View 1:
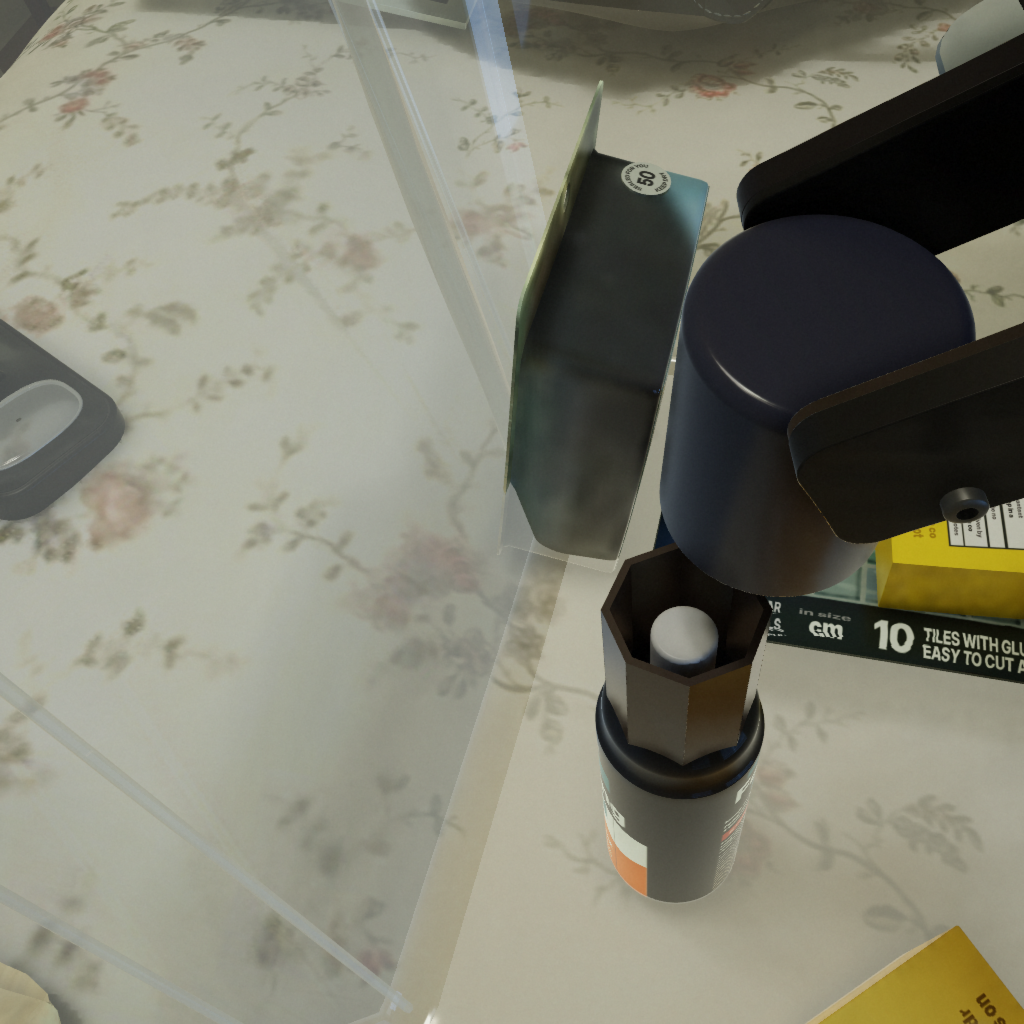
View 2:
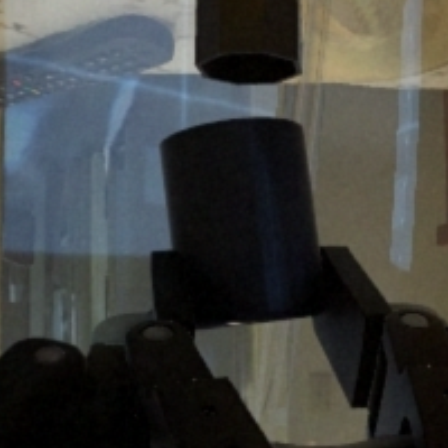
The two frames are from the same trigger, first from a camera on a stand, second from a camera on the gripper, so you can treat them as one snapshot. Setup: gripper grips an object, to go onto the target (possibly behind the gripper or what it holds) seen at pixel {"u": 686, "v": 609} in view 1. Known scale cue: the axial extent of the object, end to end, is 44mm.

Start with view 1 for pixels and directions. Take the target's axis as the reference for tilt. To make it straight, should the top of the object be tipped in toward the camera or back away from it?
It should be tipped 7 degrees back away from the camera.

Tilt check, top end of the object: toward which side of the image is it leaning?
Right

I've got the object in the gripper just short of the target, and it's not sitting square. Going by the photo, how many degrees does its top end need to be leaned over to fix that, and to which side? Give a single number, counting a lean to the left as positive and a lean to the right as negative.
4°

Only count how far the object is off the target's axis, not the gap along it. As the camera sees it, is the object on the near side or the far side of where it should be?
the far side

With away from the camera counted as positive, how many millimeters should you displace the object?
-9.4 mm

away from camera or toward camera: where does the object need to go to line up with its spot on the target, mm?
toward camera, 9.4 mm

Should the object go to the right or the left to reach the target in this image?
The left

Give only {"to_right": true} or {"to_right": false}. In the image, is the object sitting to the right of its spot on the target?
{"to_right": true}

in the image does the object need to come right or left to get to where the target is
left
